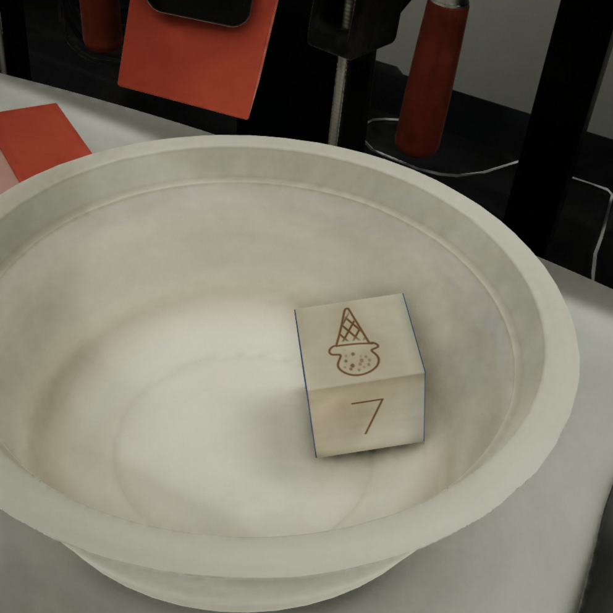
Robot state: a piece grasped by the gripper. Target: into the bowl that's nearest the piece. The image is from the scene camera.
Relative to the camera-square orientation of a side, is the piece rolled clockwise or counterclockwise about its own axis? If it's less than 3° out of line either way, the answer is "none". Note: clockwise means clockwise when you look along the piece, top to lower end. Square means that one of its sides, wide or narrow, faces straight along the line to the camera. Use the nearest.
clockwise

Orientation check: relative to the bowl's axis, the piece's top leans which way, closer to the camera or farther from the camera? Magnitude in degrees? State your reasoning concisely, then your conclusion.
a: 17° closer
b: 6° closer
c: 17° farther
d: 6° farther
If it were straight, the piece would be seen about 65° from end-on
It's seen about 71° from end-on
Its top leans 71 - 65 = 6° farther from the camera, so its lower end points closer to the camera
Final answer: d

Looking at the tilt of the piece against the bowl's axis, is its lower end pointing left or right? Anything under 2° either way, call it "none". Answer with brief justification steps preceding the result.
Lower end at [192, 84]
10 mm back along its center line: [200, 43]
If it were straight, that would be at [192, 43]
The difference has a component of 8.3 px right
At about 4.38 px/mm, that's 8.3 / 4.38 = 1.9 mm
Its top leans asin(1.9 / 10) = 11° that way, so its lower end points left
Final answer: left

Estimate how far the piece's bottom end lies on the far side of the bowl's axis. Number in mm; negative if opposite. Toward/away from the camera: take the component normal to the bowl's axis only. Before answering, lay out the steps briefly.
Lower end at [192, 84], bowl at [252, 290]
Gap along the axis ≈ 38.1 mm
Pushed straight in, it lands at [193, 218]
Its miss has a component of 70.3 px farther from the camera
Scale that way ≈ 2.33 px/mm
Offset = 70.3 / 2.33 = 30.2 mm
Final answer: +30.2

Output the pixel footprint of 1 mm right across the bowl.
4.2
